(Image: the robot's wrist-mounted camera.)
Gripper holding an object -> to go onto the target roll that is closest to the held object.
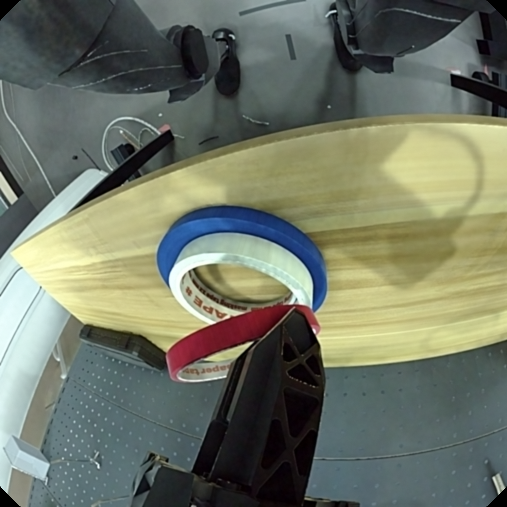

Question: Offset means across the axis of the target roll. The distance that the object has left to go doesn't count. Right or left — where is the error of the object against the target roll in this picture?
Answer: Right
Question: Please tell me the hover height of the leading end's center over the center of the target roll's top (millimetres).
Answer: 23.2
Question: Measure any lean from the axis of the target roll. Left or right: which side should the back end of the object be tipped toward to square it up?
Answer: Left
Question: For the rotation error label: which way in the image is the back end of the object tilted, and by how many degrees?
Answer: Right, 30°
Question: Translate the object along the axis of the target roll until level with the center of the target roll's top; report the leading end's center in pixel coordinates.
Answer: (249, 307)
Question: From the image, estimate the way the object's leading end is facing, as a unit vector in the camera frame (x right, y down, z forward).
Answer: [-0.33, -0.76, 0.56]
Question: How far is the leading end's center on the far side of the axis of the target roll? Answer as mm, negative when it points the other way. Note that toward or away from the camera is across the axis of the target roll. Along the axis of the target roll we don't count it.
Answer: -1.1
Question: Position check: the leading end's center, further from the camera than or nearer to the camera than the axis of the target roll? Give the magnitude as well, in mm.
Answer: 1.1 mm nearer
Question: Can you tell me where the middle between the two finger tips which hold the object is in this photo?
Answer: (289, 314)
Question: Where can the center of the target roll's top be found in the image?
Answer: (239, 305)
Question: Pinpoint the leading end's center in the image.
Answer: (241, 341)
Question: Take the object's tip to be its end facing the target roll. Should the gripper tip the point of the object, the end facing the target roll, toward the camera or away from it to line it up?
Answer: Away from it
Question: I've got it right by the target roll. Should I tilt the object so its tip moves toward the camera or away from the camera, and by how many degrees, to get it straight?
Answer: Tip away from the camera, 3°
